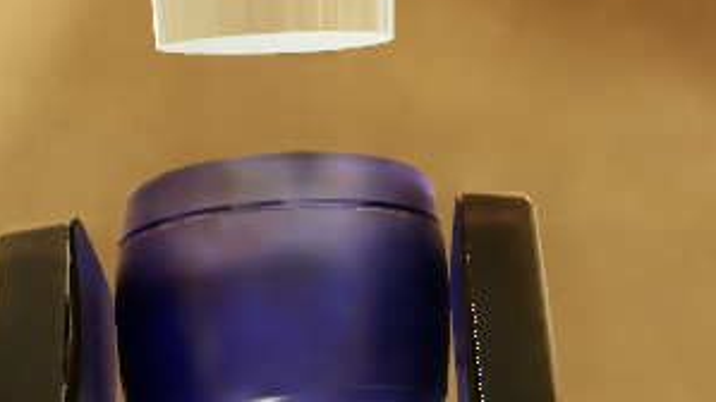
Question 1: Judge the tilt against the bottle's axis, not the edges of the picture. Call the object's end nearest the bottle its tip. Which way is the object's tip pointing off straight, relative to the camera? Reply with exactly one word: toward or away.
away
